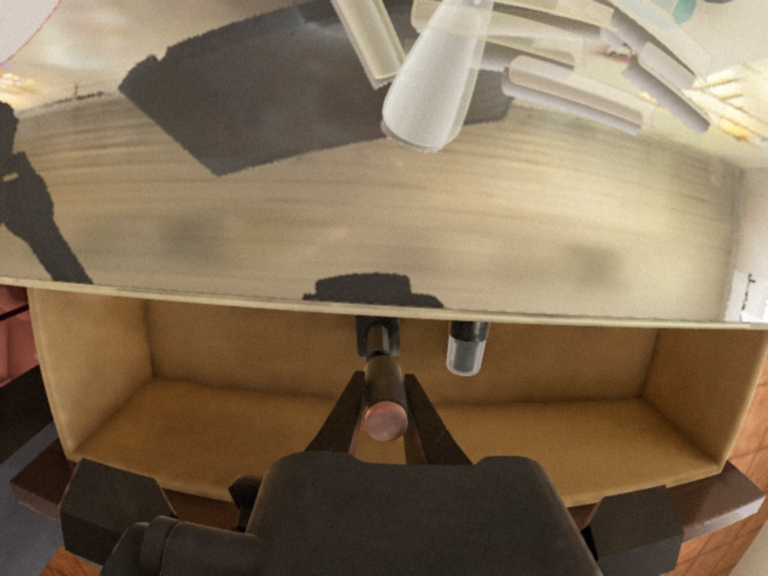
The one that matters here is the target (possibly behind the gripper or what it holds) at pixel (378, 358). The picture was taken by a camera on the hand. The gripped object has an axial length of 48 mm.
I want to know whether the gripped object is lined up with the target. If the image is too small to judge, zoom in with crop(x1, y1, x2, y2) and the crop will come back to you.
crop(320, 310, 470, 460)
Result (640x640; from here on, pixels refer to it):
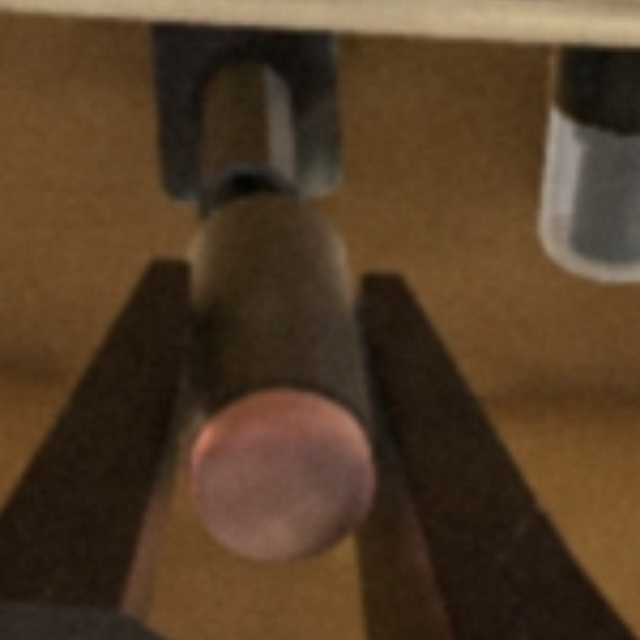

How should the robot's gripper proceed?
Shift the gripped object 2 mm to the left and 4 mm further from the camera. Then slide it straight on.

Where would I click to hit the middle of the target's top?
[248, 208]

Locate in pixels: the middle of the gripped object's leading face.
[266, 266]

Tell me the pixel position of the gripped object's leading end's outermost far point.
[268, 336]

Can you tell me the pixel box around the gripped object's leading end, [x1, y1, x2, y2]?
[187, 193, 345, 336]

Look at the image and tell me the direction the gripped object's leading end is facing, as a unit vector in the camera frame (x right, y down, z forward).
[-0.03, -0.20, 0.98]

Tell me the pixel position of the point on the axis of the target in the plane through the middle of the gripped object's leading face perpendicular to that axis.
[250, 296]

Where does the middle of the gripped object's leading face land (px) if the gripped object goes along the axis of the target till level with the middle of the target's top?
[262, 181]

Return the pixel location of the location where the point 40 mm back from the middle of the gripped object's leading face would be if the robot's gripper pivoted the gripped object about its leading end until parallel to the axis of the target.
[274, 459]
